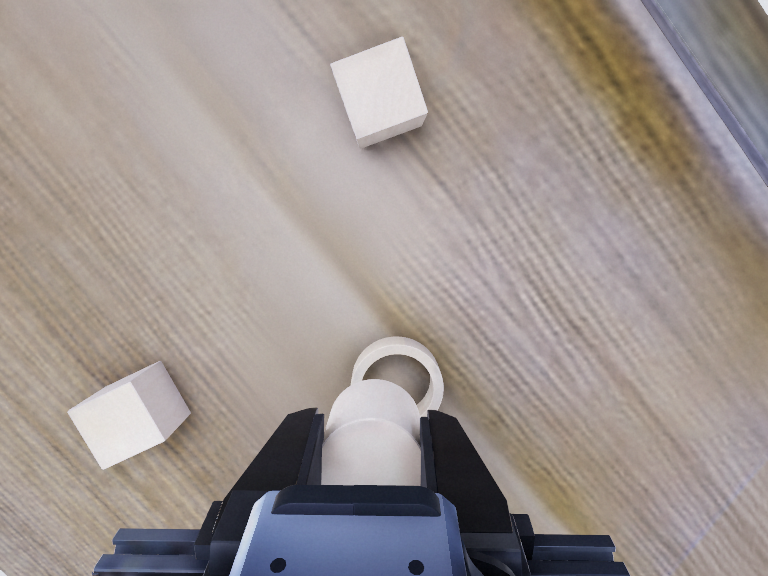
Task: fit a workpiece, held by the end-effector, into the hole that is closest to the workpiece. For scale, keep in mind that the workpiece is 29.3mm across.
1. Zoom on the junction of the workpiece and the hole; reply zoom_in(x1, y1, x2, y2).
zoom_in(230, 190, 510, 470)
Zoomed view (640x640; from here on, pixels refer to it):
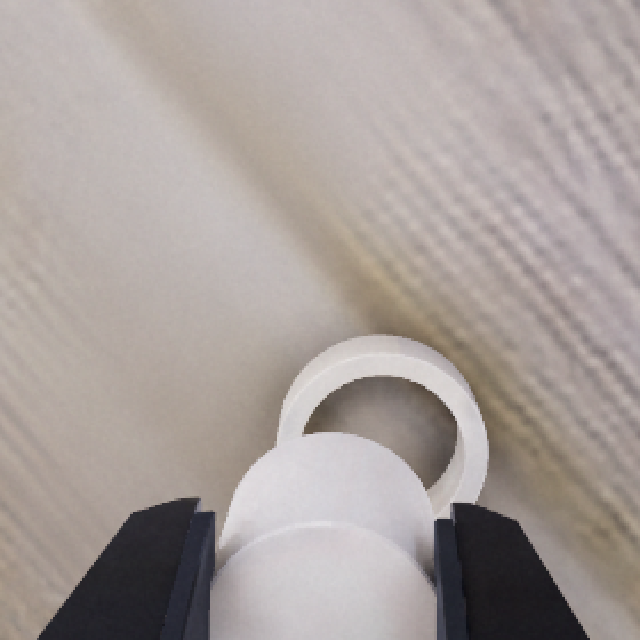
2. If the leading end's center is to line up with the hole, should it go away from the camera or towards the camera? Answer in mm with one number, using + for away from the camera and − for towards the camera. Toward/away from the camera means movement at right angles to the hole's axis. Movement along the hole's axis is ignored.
12.1
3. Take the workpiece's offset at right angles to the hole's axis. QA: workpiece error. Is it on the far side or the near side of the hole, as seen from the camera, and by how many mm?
Near side, 12.1 mm
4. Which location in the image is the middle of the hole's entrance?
x=382, y=456
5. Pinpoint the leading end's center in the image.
x=331, y=531
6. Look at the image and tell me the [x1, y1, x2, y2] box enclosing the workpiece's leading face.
[228, 432, 434, 628]
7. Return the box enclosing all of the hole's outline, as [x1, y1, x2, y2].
[298, 375, 465, 535]
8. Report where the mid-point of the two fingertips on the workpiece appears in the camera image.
x=325, y=570
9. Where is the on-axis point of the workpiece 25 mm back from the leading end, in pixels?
x=324, y=618
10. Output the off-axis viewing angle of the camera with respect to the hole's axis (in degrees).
20.5°
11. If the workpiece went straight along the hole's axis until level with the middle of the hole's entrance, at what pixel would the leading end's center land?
x=334, y=399
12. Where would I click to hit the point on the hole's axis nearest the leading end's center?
x=396, y=609
